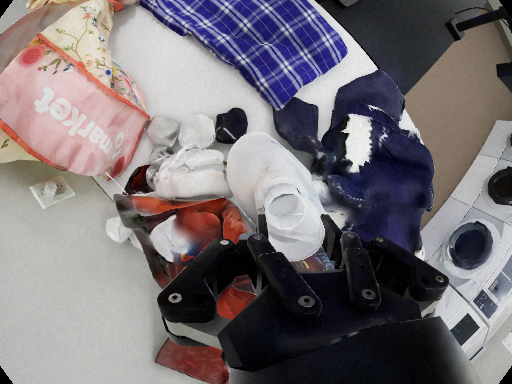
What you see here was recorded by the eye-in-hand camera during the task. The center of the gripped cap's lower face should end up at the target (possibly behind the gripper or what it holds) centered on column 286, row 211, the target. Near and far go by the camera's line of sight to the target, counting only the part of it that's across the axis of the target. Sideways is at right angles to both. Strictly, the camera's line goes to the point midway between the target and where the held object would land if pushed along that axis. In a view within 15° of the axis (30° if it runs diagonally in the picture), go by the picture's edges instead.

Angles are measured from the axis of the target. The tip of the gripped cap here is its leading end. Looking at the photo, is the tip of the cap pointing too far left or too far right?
It's pointing too far right.

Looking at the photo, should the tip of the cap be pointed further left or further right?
It should be pointed further left.

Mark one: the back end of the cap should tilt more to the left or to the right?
right

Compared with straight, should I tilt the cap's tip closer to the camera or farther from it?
Farther from the camera.

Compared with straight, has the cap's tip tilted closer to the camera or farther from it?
Closer to the camera.

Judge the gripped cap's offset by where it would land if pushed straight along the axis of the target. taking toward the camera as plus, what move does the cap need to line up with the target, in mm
-4 mm

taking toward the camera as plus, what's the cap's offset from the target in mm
+4 mm
